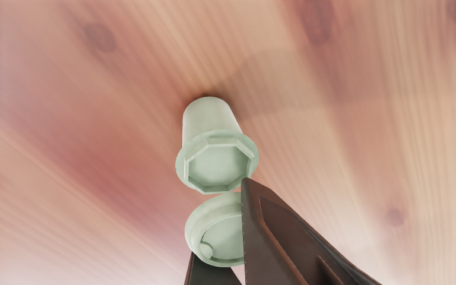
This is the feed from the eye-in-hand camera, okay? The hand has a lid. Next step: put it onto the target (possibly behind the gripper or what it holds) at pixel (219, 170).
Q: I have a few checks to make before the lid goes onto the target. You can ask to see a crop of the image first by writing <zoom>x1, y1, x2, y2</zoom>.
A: <zoom>150, 60, 360, 270</zoom>
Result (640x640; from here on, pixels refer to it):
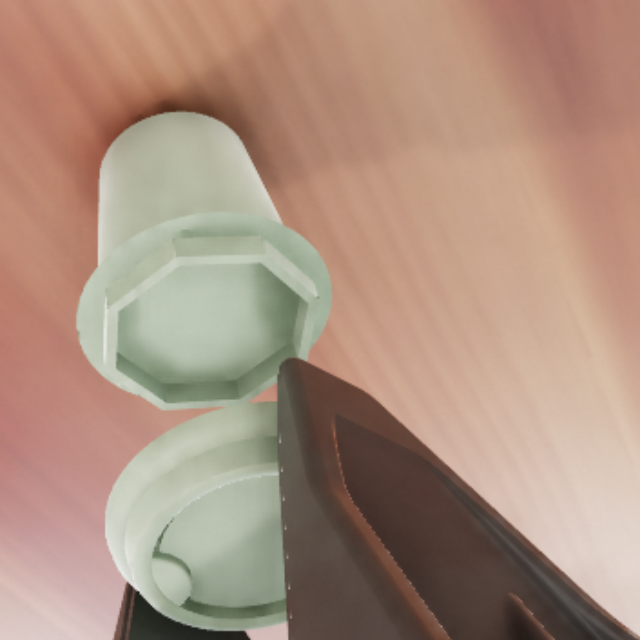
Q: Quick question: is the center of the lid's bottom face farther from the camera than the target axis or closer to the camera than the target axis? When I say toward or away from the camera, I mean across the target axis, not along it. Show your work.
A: Leading end at (249,506), target at (211,336)
Gap along the axis ≈ 22.1 mm
Pushed straight on, it lands at (221,378)
Its miss has a component of 43.3 px farther from the camera
Scale that way ≈ 5.04 px/mm
Offset = 43.3 / 5.04 = 8.6 mm
Final answer: farther
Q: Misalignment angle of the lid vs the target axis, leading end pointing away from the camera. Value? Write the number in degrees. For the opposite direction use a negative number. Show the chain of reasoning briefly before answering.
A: If it were straight, the lid would be seen about 54° from end-on
It's seen about 50° from end-on
Its tail end leans 54 - 50 = 4° closer to the camera, so its leading end points farther from the camera
Final answer: +4
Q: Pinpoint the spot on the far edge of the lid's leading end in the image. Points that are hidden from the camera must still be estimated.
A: (269,591)
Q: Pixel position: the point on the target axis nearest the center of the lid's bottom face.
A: (240,464)
